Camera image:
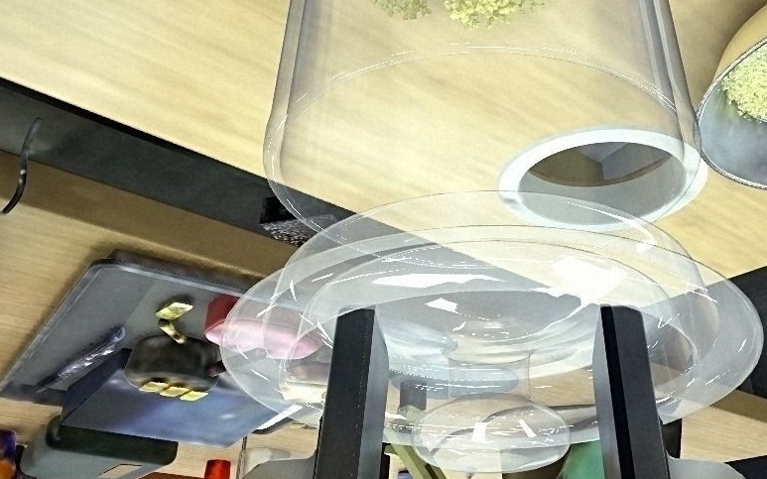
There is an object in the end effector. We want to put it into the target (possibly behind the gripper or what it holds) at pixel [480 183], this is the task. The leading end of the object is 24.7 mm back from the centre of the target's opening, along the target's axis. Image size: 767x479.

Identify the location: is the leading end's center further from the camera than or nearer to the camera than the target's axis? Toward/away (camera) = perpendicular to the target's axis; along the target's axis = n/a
nearer
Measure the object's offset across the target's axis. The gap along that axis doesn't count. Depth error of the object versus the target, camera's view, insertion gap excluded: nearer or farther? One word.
nearer
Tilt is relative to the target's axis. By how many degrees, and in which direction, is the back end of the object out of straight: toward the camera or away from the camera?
3°, toward the camera
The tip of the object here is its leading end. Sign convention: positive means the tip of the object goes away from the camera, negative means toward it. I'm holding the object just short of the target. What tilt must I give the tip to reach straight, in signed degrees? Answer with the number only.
-3
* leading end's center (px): [487, 296]
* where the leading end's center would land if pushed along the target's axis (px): [484, 180]
